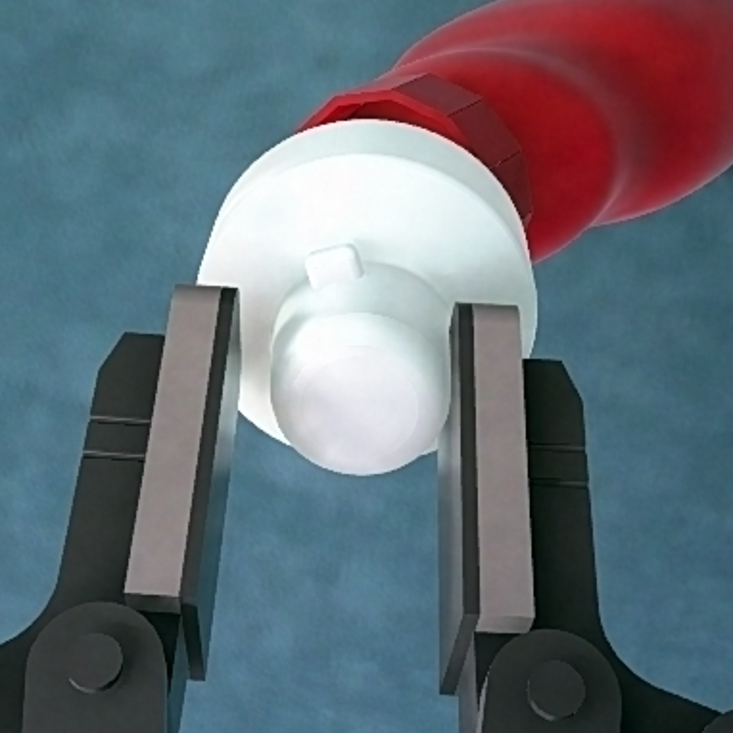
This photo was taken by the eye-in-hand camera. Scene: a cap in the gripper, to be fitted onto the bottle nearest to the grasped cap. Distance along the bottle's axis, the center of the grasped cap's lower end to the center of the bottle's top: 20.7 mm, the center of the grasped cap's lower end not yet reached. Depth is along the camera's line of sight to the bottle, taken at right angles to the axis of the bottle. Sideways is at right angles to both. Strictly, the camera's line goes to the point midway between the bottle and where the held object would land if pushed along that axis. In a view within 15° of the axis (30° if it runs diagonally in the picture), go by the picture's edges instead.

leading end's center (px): [368, 270]
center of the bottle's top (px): [383, 212]
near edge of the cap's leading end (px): [492, 172]
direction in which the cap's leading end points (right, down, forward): [0.03, -0.42, 0.91]
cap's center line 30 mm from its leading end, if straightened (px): [247, 351]
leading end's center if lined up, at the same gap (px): [314, 254]

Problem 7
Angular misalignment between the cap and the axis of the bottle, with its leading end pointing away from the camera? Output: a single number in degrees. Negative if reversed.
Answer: 18.3

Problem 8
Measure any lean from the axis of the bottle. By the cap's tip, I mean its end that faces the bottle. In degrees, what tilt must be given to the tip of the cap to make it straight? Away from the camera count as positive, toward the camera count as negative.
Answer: -18.3°

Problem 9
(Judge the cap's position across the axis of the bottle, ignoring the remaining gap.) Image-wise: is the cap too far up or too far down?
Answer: Too far down

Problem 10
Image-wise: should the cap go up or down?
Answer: Up

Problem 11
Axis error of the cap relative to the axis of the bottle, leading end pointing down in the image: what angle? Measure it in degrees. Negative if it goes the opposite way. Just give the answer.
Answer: -18.6

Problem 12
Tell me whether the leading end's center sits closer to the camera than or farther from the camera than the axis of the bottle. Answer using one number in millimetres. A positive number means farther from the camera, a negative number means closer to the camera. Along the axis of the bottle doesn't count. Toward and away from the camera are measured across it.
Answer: -6

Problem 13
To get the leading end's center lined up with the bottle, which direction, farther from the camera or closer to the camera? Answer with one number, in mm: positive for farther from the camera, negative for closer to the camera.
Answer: 6
